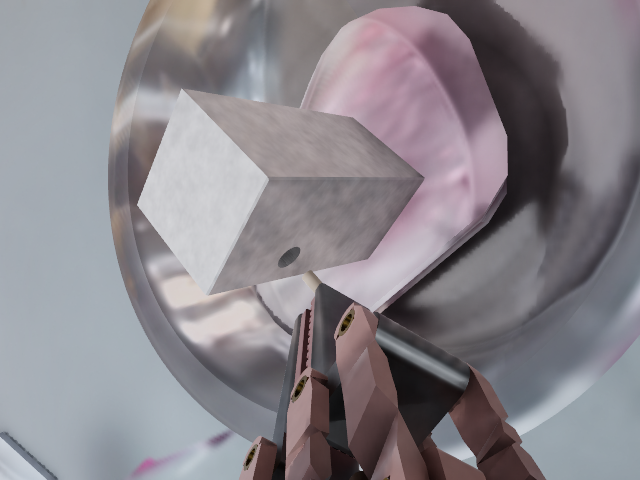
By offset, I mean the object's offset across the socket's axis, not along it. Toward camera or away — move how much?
9 mm toward the camera.
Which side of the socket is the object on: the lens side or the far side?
the far side
